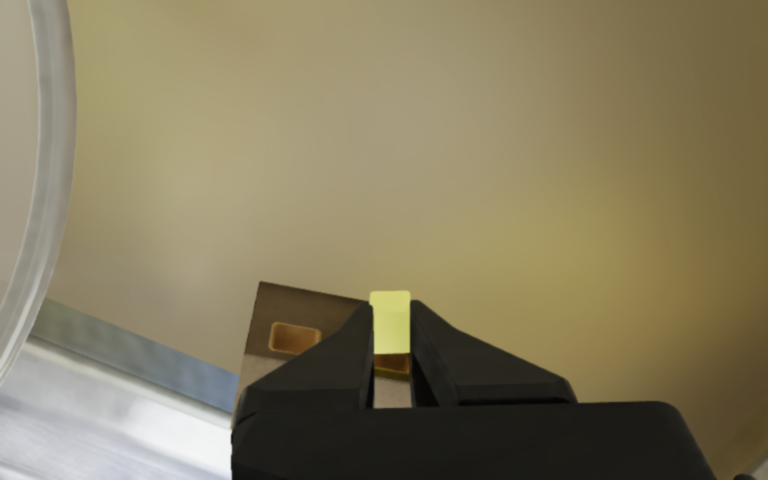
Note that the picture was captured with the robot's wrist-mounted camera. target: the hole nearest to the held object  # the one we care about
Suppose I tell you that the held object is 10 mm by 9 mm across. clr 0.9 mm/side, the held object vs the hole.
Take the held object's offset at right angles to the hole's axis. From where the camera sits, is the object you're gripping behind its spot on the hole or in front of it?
In front

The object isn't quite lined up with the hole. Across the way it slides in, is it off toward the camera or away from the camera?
toward

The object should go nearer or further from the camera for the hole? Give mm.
Further, 4.5 mm.

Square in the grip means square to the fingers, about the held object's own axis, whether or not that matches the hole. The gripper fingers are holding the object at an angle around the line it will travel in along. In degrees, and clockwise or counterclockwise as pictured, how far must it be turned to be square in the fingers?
4 degrees, counterclockwise

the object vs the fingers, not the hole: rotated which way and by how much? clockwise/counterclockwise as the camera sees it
clockwise, 4°

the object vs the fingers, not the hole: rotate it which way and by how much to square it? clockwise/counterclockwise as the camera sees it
counterclockwise, 4°

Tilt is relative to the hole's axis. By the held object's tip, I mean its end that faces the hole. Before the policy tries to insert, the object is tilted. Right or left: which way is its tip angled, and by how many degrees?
Right, 16 degrees

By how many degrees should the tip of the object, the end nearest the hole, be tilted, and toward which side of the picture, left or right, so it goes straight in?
16° to the left

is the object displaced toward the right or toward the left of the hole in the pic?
toward the left

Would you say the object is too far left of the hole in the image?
Yes
